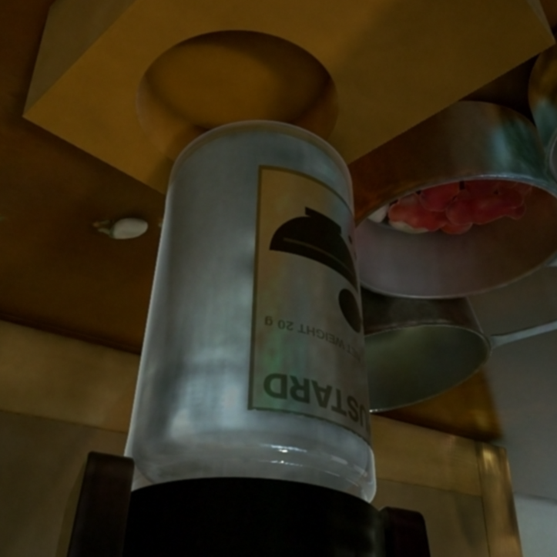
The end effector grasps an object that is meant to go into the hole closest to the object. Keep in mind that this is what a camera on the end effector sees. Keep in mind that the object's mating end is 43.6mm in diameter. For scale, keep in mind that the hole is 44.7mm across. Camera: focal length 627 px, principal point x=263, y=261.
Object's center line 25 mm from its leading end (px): x=257, y=269
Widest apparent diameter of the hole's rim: 202 px
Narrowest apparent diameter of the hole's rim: 148 px
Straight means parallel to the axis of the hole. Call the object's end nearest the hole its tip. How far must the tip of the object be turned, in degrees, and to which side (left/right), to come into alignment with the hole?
3 degrees, left
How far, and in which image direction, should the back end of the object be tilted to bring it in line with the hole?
3° to the right
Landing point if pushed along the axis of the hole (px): x=260, y=166
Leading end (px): x=260, y=186
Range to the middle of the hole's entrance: 14.3 cm
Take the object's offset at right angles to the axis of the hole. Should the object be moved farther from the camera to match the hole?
No
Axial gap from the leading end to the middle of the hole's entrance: 6 mm
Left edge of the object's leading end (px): x=172, y=183
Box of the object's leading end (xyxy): [172, 116, 350, 241]
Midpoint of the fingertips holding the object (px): x=247, y=493
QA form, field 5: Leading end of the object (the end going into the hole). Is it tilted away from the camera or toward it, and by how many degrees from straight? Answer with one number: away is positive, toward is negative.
6°
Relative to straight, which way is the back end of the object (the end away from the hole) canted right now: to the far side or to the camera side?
Camera side
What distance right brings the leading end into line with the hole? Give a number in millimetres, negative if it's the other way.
-5
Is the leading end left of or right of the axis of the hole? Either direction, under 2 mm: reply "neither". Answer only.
Right
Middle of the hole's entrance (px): x=238, y=114
